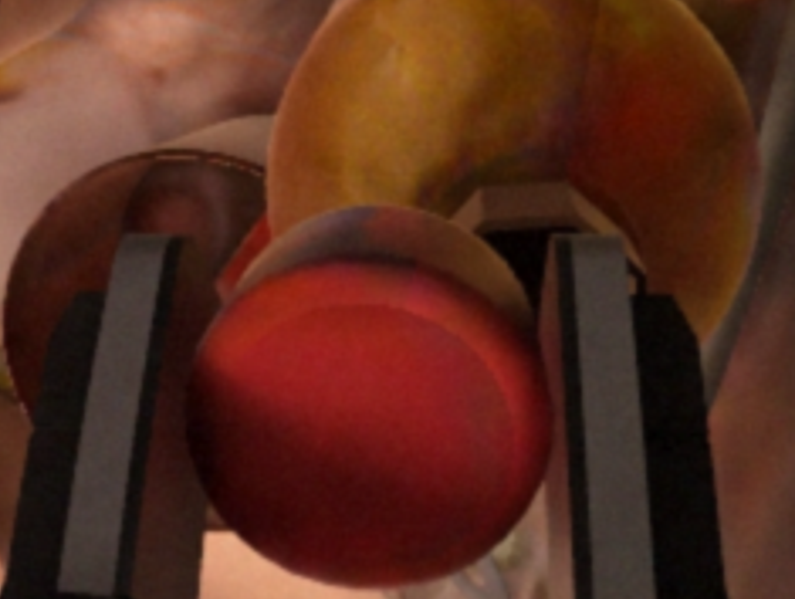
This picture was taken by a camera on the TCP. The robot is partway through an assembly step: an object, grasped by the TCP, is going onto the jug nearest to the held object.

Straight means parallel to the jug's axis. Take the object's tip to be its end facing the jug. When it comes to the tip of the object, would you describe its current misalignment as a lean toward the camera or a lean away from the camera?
Away
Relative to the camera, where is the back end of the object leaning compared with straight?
Toward the camera
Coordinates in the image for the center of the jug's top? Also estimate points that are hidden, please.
(536, 325)
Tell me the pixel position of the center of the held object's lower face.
(380, 356)
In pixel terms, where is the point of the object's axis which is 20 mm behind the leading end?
(367, 435)
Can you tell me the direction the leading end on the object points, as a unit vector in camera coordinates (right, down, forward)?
[-0.02, -0.30, 0.95]
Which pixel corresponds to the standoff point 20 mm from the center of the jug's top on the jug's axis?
(548, 395)
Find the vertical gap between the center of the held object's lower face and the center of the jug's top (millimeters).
13.0 mm
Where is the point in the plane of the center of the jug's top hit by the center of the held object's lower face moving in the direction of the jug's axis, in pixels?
(388, 314)
